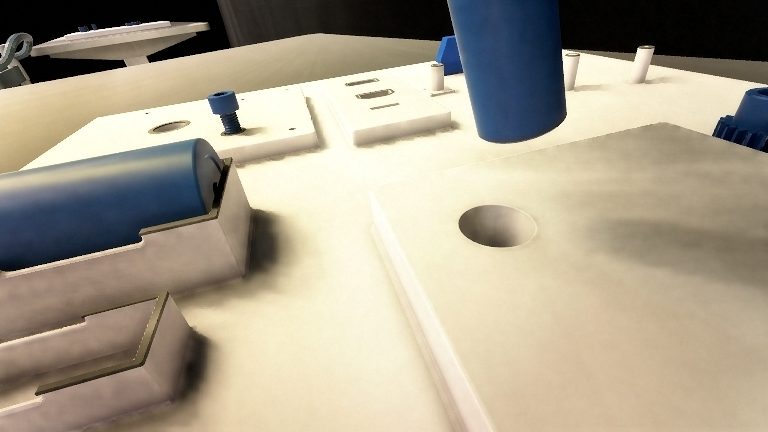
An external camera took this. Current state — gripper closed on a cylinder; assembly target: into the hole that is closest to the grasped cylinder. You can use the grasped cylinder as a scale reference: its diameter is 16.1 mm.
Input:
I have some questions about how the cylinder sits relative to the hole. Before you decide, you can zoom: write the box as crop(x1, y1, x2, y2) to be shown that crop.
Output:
crop(348, 0, 768, 420)
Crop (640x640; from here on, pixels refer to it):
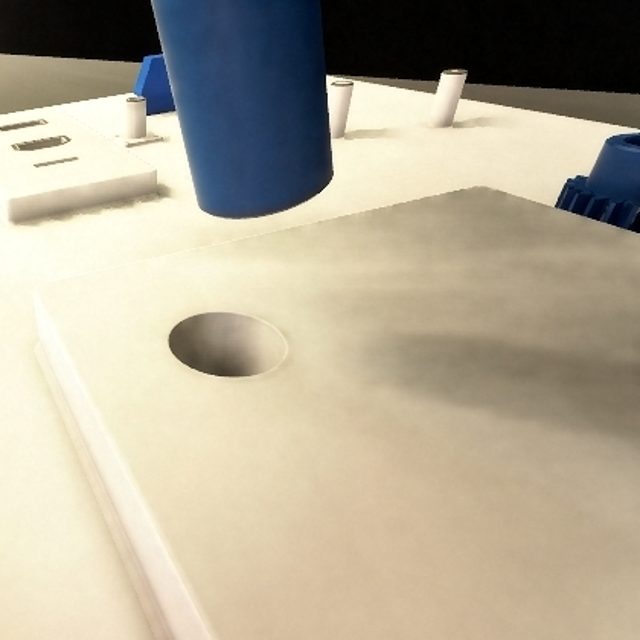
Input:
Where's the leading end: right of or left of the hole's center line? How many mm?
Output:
Right, 3 mm
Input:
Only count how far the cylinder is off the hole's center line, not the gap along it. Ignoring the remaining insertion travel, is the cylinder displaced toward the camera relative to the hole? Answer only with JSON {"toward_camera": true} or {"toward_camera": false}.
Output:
{"toward_camera": false}
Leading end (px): (262,189)
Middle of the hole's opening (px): (225,341)
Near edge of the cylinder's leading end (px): (261,218)
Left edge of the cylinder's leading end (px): (198,202)
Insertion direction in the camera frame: [0.10, 0.83, 0.55]
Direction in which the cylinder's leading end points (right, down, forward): [0.35, 0.78, 0.52]
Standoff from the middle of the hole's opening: 23 mm
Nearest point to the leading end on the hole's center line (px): (239,192)
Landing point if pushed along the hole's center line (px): (245,338)
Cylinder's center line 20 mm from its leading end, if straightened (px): (283,6)
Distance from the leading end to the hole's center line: 3 mm
